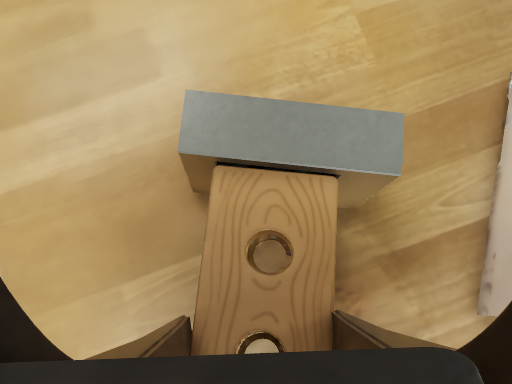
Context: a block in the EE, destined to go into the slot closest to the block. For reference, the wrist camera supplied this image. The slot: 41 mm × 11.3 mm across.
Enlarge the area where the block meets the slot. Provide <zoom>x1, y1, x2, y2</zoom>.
<zoom>100, 50, 400, 350</zoom>
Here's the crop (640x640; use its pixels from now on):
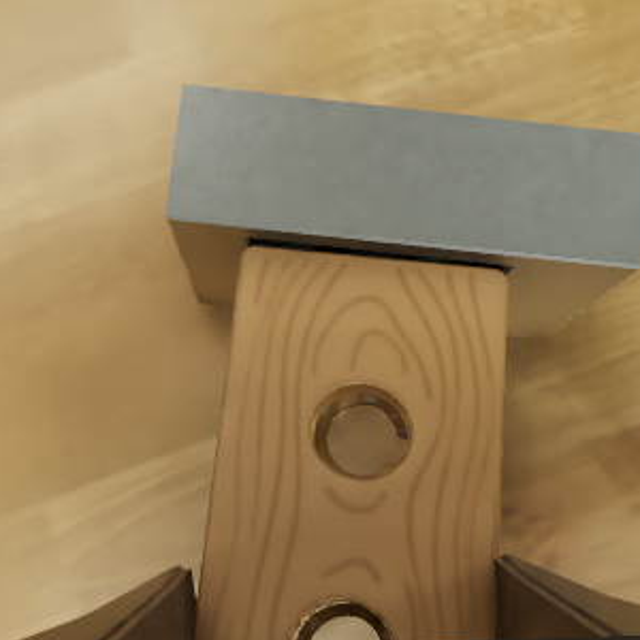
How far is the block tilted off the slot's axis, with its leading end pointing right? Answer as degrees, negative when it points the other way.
0
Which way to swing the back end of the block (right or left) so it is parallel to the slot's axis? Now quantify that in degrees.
0°
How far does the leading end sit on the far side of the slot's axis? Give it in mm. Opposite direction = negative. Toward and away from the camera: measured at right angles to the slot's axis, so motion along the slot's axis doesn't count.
-2.3
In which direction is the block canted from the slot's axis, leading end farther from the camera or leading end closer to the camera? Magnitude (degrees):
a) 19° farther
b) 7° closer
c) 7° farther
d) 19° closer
c
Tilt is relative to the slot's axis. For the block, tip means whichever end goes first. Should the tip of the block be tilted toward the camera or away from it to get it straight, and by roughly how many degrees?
Toward the camera, 7°
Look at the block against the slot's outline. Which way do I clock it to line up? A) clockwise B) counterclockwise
A
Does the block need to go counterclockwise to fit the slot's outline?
No
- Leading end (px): (373, 261)
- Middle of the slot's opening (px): (377, 260)
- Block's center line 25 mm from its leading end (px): (360, 420)
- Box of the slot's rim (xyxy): [245, 237, 515, 281]
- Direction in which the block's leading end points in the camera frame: [0.09, -0.94, 0.33]
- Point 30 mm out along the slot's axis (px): (359, 452)
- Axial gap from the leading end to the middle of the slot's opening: 0.9 mm
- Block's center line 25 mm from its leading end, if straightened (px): (358, 423)
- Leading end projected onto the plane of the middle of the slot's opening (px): (374, 256)
